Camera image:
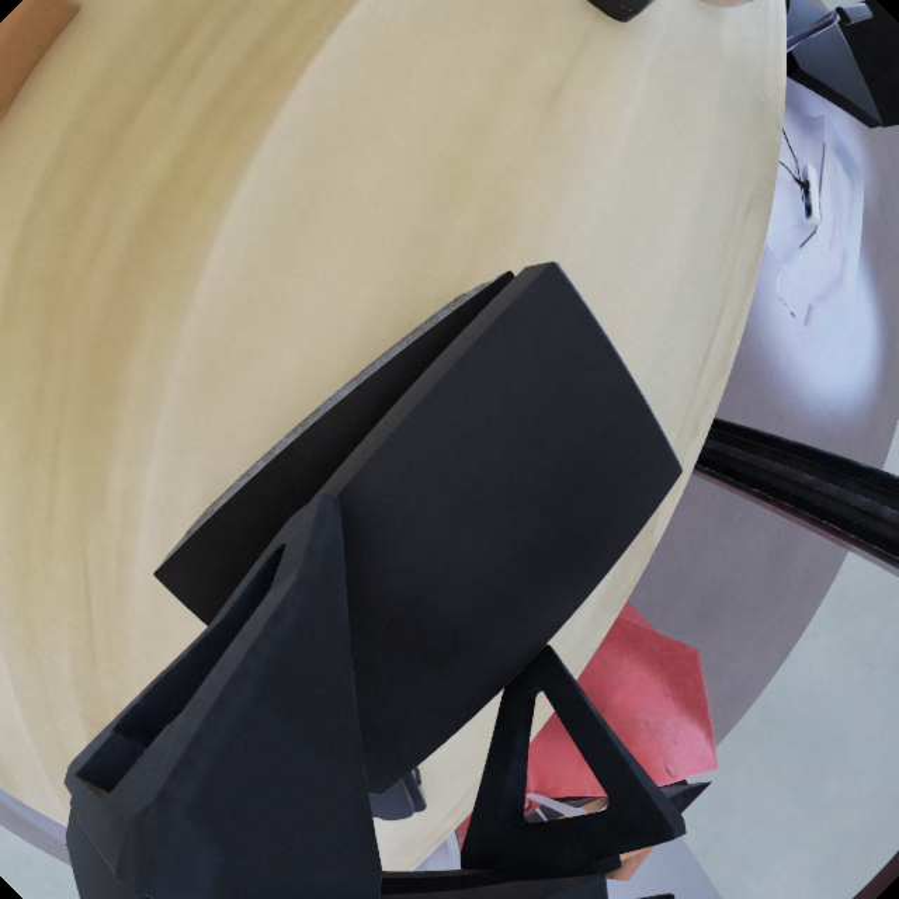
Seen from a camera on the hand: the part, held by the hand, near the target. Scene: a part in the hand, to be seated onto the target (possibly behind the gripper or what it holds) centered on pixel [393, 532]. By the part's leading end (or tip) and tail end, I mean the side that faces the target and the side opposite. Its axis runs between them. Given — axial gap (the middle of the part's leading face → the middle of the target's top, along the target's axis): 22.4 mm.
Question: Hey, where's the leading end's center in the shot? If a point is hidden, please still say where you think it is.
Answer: (431, 582)
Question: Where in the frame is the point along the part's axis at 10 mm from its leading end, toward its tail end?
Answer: (444, 600)
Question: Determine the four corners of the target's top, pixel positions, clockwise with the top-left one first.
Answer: (150, 574), (511, 267), (638, 473), (316, 711)
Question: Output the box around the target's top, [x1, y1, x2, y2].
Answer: [150, 267, 638, 711]
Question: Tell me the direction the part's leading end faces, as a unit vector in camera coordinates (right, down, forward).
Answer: [-0.38, -0.25, 0.89]
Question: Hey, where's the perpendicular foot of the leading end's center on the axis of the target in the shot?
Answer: (398, 565)
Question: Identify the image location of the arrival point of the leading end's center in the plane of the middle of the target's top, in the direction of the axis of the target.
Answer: (421, 548)
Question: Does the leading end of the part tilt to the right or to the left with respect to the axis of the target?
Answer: Left
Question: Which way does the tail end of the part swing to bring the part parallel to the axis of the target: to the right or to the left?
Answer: Left
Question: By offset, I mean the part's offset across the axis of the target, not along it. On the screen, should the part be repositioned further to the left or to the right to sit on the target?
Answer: It should be repositioned further to the left.
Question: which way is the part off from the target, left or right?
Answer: right
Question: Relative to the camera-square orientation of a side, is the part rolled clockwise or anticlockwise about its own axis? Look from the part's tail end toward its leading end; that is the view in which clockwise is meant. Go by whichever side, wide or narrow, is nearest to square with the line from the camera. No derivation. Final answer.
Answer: Anticlockwise
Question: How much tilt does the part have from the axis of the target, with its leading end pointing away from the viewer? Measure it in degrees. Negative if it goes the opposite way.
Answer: -3
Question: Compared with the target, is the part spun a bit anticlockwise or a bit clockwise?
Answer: anticlockwise
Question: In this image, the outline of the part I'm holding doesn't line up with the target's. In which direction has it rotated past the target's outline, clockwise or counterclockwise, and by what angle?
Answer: Counterclockwise, 8°.
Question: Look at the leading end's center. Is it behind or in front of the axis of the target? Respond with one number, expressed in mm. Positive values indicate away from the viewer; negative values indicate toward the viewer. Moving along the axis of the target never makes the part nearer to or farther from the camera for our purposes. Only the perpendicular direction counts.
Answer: 8.0
